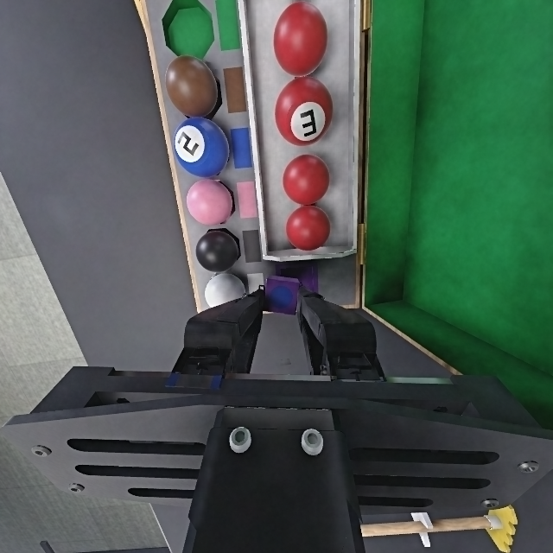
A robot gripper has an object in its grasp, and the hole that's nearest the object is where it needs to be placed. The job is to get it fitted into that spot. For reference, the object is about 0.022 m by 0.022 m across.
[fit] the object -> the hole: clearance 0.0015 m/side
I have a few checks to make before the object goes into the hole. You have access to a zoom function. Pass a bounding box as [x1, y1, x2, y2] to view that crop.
[230, 230, 350, 350]
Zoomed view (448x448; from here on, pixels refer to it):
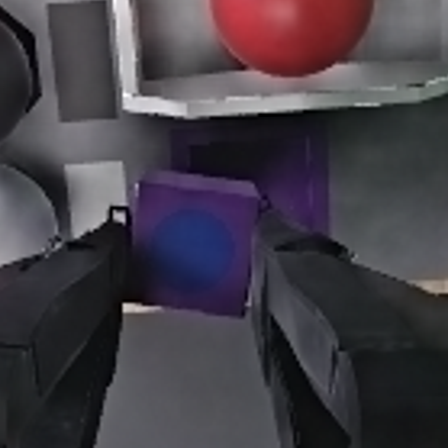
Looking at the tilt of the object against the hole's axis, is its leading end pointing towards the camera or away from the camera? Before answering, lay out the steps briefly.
Leading end at (192, 229)
20 mm back along its center line: (191, 249)
If it were straight, that would be at (191, 268)
The difference has a component of 18.4 px towards the camera
At about 5.25 px/mm, that's 18.4 / 5.25 = 3.5 mm
Its tail end leans asin(3.5 / 20) = 10° that way, so its leading end points away from the camera
Answer: Away
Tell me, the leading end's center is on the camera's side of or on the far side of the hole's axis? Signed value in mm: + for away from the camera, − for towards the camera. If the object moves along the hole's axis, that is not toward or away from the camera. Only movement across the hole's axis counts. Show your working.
Leading end at (192, 229), hole at (251, 199)
Gap along the axis ≈ 9.2 mm
Pushed straight in, it lands at (193, 214)
Its miss has a component of 11.2 px away from the camera
Scale that way ≈ 4.55 px/mm
Offset = 11.2 / 4.55 = 2.5 mm
Answer: 2.5
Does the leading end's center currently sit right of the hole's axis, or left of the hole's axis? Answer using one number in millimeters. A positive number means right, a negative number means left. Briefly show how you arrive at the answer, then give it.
Leading end at (192, 229), hole at (251, 199)
Gap along the axis ≈ 9.2 mm
Pushed straight in, it lands at (193, 214)
Its miss has a component of 59.0 px left
Scale that way ≈ 4.81 px/mm
Offset = 59.0 / 4.81 = 12.3 mm
Answer: -12.3
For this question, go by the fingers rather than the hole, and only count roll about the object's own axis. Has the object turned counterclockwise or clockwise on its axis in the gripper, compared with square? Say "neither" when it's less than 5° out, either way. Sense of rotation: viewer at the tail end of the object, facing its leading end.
Clockwise
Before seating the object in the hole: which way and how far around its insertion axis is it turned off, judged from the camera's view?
clockwise 11°
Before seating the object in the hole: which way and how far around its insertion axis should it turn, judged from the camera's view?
counterclockwise 11°
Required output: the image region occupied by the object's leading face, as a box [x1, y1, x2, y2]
[131, 167, 255, 290]
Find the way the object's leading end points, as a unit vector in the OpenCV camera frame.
[0.03, -0.11, 0.99]
